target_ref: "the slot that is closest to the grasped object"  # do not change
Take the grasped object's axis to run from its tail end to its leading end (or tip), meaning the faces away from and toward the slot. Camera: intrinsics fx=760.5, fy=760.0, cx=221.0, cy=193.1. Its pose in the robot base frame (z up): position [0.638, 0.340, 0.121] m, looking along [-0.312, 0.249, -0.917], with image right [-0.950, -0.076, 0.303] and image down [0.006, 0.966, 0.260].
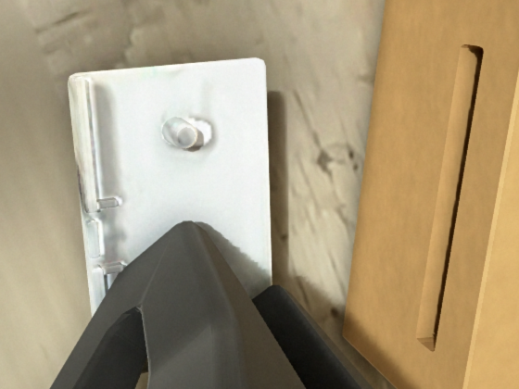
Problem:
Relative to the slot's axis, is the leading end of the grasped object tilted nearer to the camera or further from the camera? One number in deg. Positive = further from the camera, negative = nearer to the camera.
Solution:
1.2
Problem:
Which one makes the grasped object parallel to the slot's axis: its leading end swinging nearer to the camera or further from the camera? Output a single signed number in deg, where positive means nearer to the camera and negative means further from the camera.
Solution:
1.2
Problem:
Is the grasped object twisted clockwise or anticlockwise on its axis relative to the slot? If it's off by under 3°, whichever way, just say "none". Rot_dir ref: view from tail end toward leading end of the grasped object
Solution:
none
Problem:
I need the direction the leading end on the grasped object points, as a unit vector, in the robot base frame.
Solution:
[-0.99, -0.13, -0.06]
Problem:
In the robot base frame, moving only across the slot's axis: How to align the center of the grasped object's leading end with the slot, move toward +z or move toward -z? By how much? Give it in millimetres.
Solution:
+z, 4 mm
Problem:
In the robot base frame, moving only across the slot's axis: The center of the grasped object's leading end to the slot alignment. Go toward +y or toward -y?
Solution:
-y
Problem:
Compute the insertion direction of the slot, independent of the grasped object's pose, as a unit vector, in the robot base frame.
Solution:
[-1.00, 0.00, 0.00]
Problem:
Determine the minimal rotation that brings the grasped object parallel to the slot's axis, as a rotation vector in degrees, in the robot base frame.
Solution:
[0, 3, -7]
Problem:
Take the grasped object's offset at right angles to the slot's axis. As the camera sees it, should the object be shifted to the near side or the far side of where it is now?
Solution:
the near side
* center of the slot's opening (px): (447, 203)
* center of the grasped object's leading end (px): (268, 208)
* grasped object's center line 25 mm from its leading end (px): (98, 236)
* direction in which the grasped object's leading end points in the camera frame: [0.93, -0.14, 0.33]
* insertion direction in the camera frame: [0.95, -0.01, 0.31]
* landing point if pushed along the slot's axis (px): (431, 206)
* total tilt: 7.9°
